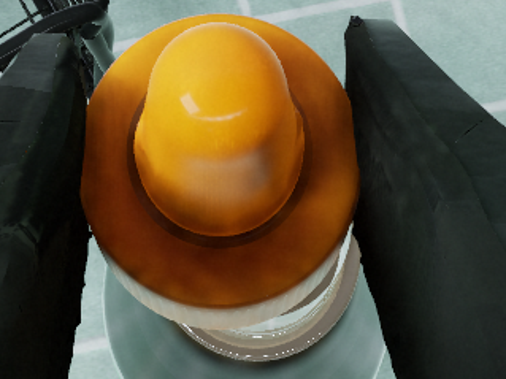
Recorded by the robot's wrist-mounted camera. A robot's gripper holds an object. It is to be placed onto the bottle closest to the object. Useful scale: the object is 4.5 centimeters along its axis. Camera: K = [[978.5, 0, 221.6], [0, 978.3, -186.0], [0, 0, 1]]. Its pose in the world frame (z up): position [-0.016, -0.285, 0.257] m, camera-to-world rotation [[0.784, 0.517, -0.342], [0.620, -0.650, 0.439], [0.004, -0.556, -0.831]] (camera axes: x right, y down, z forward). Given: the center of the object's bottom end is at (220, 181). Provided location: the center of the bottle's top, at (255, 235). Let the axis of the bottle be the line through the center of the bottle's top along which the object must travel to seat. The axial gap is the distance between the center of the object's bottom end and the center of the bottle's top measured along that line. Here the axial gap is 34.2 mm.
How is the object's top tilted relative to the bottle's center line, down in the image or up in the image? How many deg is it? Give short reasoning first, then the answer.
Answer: Leading end at (220, 181)
30 mm back along its center line: (218, 119)
If it were straight, that would be at (221, 103)
The difference has a component of 16.1 px down in the image
At about 10.71 px/mm, that's 16.1 / 10.71 = 1.5 mm
Its top leans asin(1.5 / 30) = 3° that way, so its leading end points up in the image
Answer: 3° down

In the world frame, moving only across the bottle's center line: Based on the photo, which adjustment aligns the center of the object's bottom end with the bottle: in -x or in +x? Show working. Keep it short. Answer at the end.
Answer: Move right ≈ 5.4 mm, along [0.78, 0.62, 0.00]
Move down in the image ≈ -0.3 mm, along [0.62, -0.78, 0.00]
x: 5.4 × 0.78 + -0.3 × 0.62 = 4.0 mm
Answer: +x

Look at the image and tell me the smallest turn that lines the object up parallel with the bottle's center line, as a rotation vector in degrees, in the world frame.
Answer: [-3, -1, 0]

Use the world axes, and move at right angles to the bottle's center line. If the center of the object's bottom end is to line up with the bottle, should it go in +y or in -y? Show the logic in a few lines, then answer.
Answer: Move right ≈ 5.4 mm, along [0.78, 0.62, 0.00]
Move down in the image ≈ -0.3 mm, along [0.62, -0.78, 0.00]
y: 5.4 × 0.62 + -0.3 × -0.78 = 3.6 mm
Answer: +y

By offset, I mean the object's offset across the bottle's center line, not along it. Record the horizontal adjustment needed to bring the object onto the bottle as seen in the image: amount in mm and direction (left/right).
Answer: 5.4 mm right

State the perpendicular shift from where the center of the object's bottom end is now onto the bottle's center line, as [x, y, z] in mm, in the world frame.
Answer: [4.0, 3.6, 0.0]

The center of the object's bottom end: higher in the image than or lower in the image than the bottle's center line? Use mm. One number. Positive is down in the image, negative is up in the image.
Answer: 0.3

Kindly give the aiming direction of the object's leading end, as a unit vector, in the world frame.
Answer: [-0.02, 0.04, -1.00]

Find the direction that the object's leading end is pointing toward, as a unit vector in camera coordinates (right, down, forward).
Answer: [0.00, 0.51, 0.86]

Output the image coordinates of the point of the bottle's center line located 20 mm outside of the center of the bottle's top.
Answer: (260, 205)

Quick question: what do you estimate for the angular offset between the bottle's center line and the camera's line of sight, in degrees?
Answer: 11

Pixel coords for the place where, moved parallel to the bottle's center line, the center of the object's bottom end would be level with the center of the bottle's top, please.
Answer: (219, 237)

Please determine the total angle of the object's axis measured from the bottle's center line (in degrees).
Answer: 3
